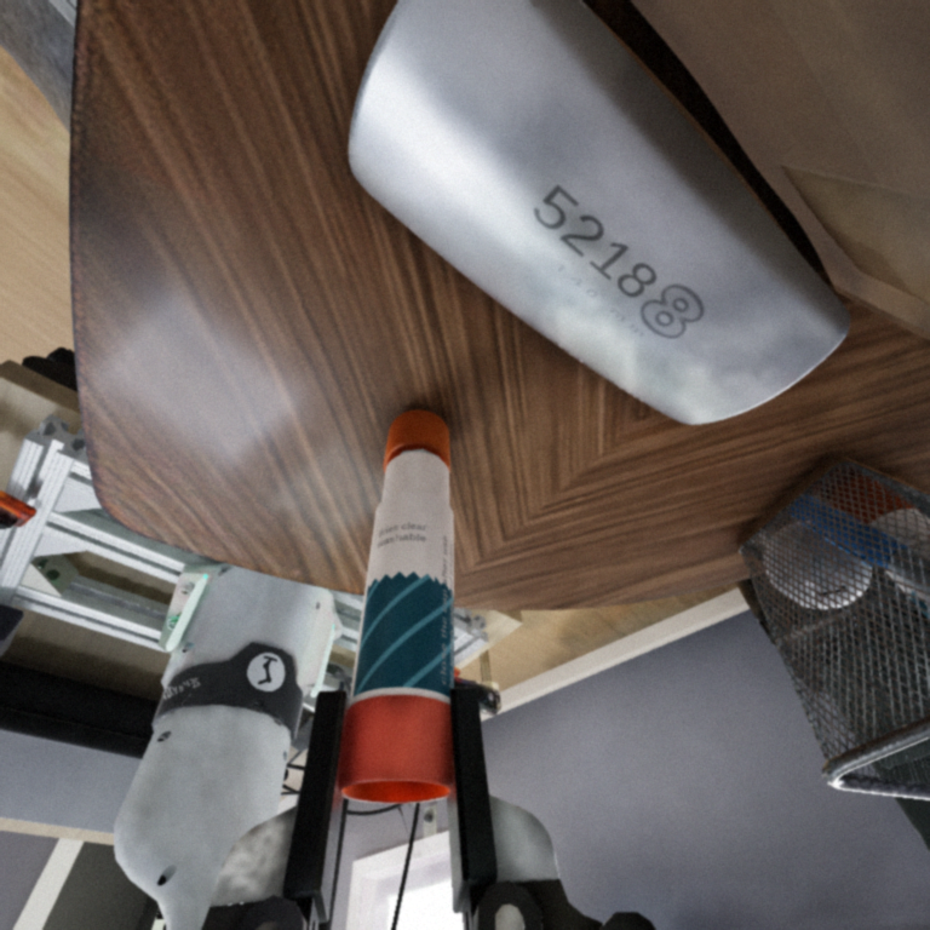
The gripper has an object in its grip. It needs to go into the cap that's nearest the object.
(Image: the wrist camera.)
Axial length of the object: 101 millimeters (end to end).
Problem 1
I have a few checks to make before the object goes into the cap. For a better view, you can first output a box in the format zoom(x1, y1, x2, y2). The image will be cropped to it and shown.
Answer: zoom(320, 400, 640, 720)
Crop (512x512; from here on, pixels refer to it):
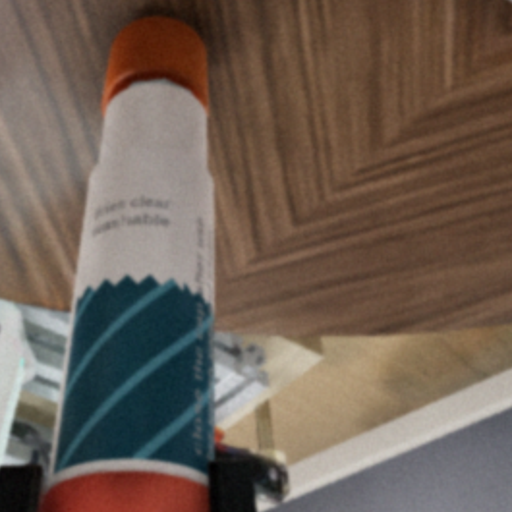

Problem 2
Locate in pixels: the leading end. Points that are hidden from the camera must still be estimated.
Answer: [157, 107]

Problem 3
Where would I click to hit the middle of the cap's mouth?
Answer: [155, 109]

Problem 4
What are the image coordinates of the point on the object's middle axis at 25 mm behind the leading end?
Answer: [151, 193]

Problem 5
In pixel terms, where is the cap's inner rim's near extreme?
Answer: [157, 70]

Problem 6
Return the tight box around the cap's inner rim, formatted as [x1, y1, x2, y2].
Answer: [107, 70, 202, 145]

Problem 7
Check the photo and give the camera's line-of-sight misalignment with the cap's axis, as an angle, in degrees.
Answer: 39°

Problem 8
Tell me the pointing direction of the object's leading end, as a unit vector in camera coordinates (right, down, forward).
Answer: [-0.02, -0.72, 0.69]

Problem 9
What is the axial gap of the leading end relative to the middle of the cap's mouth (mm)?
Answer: 7.7 mm

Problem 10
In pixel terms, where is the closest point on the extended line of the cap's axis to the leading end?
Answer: [153, 129]

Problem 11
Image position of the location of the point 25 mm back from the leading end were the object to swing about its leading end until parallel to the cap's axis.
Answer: [152, 182]

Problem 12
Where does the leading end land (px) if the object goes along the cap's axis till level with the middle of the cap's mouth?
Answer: [158, 87]

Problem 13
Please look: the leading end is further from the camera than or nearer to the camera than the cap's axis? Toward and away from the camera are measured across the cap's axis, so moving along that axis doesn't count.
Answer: Nearer

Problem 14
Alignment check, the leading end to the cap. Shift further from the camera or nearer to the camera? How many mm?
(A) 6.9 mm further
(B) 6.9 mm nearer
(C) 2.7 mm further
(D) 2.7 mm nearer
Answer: A

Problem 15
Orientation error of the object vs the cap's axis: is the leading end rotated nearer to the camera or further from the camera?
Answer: Nearer
